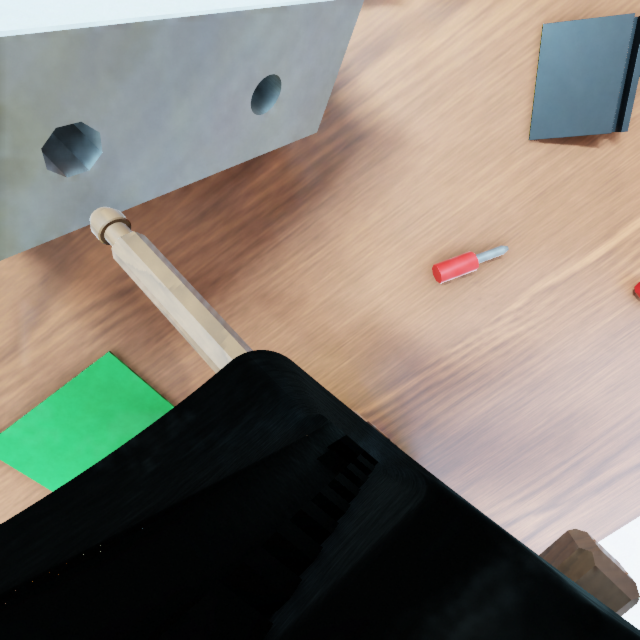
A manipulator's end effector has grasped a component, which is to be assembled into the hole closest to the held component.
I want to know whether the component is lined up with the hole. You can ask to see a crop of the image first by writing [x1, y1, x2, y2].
[0, 90, 230, 320]
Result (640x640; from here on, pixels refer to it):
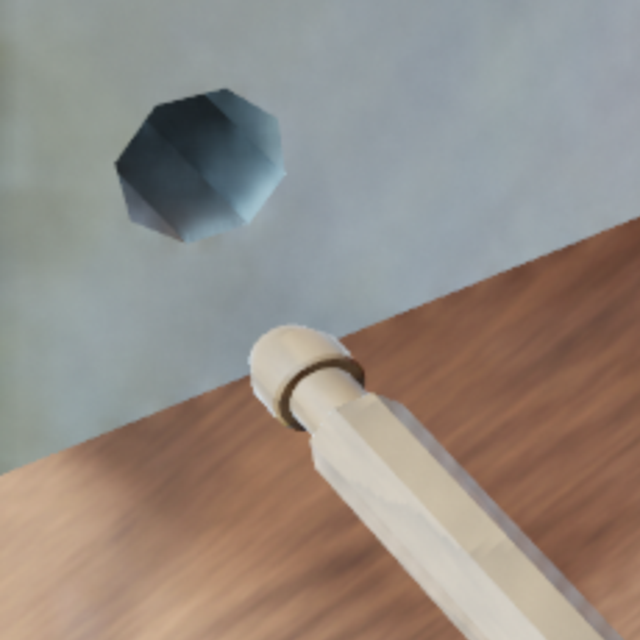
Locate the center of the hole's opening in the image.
(205, 169)
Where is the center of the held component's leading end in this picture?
(282, 351)
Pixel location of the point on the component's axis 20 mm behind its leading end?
(421, 503)
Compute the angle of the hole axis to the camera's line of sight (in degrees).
46
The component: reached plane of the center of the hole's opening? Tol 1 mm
No
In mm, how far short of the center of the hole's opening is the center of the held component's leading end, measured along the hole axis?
15.8 mm
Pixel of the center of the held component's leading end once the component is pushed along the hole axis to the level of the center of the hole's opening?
(168, 234)
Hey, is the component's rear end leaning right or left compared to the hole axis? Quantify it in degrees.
1 degree left
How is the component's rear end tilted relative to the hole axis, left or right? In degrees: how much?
1 degree left
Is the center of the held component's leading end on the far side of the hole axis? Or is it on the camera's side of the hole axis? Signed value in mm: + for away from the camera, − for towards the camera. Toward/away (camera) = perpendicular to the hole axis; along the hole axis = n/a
2.9
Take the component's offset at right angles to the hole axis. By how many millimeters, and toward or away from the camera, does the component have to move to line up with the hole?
2.9 mm toward the camera.
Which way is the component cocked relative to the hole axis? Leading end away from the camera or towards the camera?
Away
